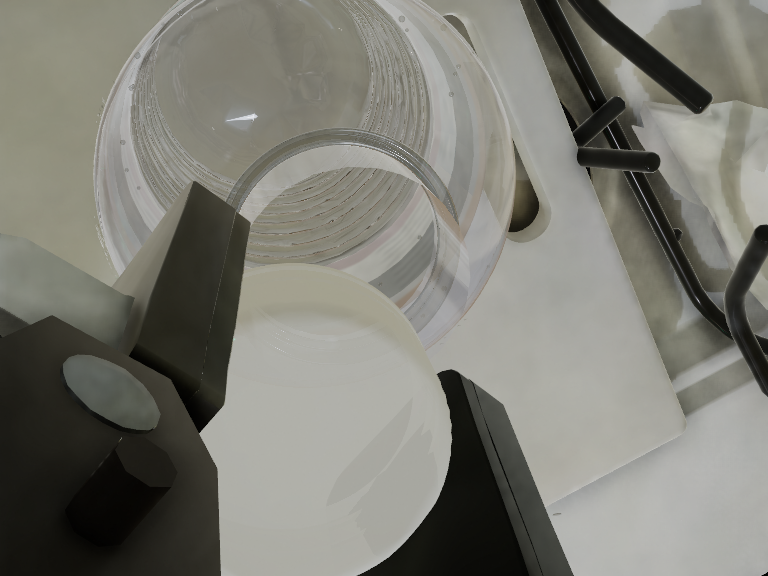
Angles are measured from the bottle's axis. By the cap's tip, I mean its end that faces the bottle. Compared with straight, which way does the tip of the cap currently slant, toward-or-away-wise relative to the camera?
Away from the camera
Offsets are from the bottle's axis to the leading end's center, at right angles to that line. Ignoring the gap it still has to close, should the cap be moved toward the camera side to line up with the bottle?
Yes
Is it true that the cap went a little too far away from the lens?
Yes
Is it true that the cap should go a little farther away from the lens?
No
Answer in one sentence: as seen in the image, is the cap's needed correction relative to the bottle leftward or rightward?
Its needed correction is rightward.
